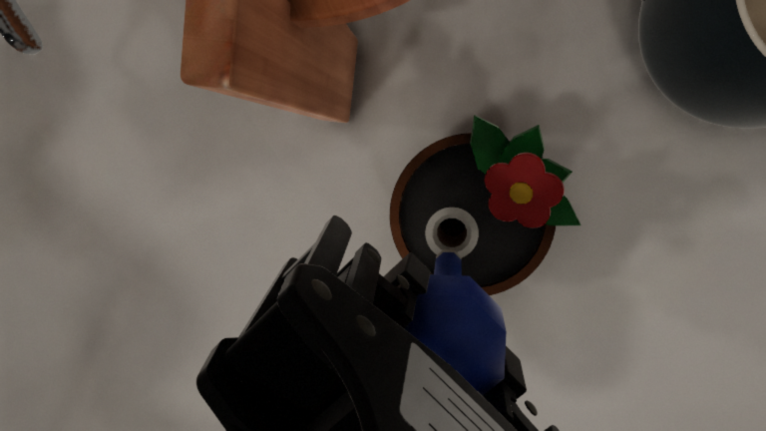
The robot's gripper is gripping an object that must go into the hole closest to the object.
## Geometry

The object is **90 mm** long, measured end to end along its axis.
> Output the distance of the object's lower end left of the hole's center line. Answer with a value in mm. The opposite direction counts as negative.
1.0

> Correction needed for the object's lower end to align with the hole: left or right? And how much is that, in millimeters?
1.0 mm right

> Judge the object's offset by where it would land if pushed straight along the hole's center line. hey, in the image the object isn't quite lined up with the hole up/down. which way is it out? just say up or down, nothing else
down

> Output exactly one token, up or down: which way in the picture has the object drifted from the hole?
down

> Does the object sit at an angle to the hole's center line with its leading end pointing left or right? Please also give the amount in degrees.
0°

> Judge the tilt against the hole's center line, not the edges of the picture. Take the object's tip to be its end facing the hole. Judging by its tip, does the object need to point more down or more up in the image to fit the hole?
down
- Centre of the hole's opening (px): (451, 233)
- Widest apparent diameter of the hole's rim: 37 px
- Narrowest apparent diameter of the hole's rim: 36 px
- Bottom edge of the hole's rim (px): (451, 251)
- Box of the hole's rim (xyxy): [433, 215, 470, 251]
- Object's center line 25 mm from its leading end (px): (447, 279)
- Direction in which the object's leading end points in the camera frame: [0.13, -0.23, 0.97]
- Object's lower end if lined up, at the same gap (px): (451, 235)
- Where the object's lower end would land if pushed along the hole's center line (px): (448, 256)
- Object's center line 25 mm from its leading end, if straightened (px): (447, 271)
